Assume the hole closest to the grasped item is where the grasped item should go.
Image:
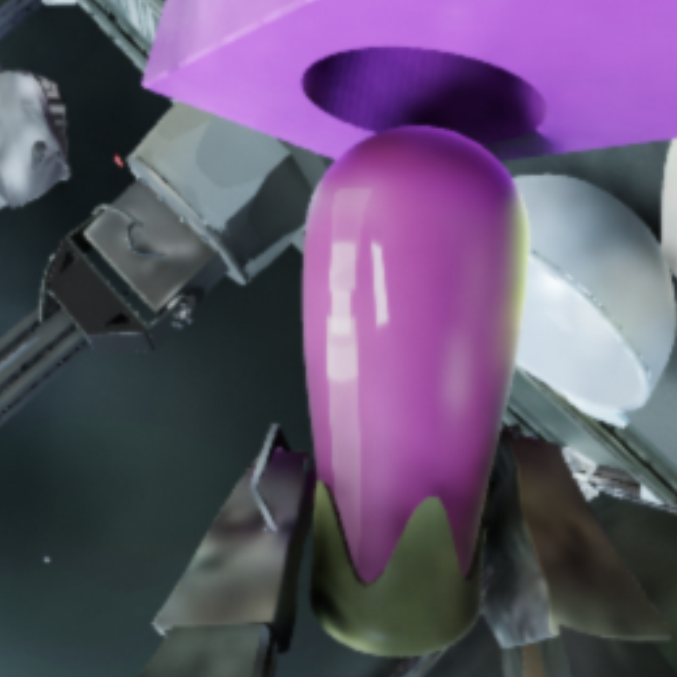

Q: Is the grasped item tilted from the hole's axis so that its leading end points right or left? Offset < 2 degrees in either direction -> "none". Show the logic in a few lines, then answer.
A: Leading end at [423, 132]
50 mm back along its center line: [402, 485]
If it were straight, that would be at [377, 482]
The difference has a component of 25.3 px right
At about 7.37 px/mm, that's 25.3 / 7.37 = 3.4 mm
Its rear end leans asin(3.4 / 50) = 4° that way, so its leading end points left
So: Left
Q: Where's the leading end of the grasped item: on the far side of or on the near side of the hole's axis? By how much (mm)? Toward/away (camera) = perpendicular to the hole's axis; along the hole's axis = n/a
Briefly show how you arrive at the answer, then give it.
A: Leading end at [423, 132], hole at [423, 103]
Gap along the axis ≈ 2.8 mm
Pushed straight in, it lands at [425, 114]
Its miss has a component of 10.9 px to the far side
Scale that way ≈ 2.49 px/mm
Offset = 10.9 / 2.49 = 4.4 mm
So: 4.4 mm to the far side
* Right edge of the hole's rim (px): [544, 120]
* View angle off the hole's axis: 69 degrees
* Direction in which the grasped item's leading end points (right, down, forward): [0.06, -0.97, 0.24]
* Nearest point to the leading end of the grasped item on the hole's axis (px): [420, 121]
